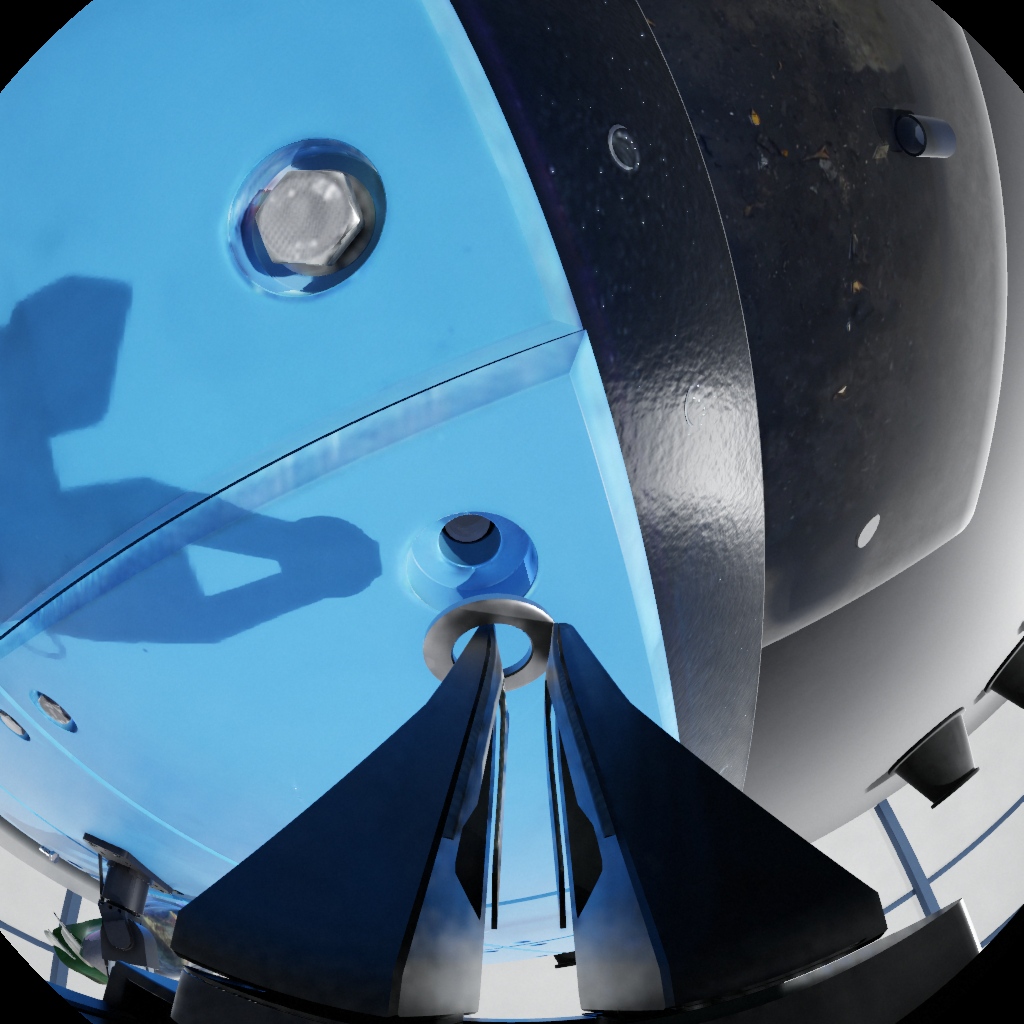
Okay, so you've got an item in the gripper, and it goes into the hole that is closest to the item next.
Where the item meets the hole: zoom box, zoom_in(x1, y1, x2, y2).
zoom_in(230, 280, 670, 720)
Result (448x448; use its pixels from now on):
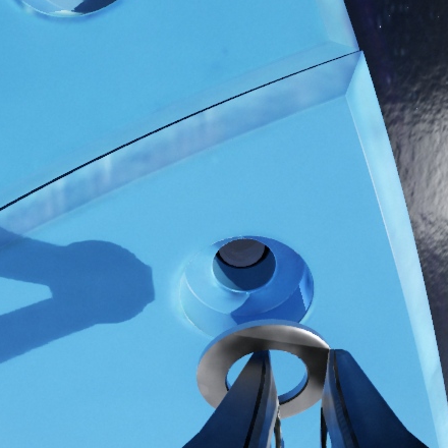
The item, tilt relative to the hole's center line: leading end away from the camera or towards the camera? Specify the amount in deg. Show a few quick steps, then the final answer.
If it were straight, the item would be seen about 46° from end-on
It's seen about 46° from end-on
Its back end leans 46 - 46 = 0°
=> 0 deg
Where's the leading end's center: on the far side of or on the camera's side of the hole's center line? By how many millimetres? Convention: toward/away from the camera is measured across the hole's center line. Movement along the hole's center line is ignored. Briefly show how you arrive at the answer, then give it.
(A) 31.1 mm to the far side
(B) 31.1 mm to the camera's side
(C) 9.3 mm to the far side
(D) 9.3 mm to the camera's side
Leading end at (266, 371), hole at (246, 294)
Gap along the axis ≈ 40.9 mm
Pushed straight in, it lands at (253, 268)
Its miss has a component of 26.1 px towards the camera
Scale that way ≈ 2.8 px/mm
Offset = 26.1 / 2.8 = 9.3 mm
=> D
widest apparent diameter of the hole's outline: 134 px
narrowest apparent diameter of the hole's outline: 107 px
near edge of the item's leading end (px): (260, 318)
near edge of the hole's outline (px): (240, 236)
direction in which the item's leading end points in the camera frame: [-0.13, -0.48, 0.87]
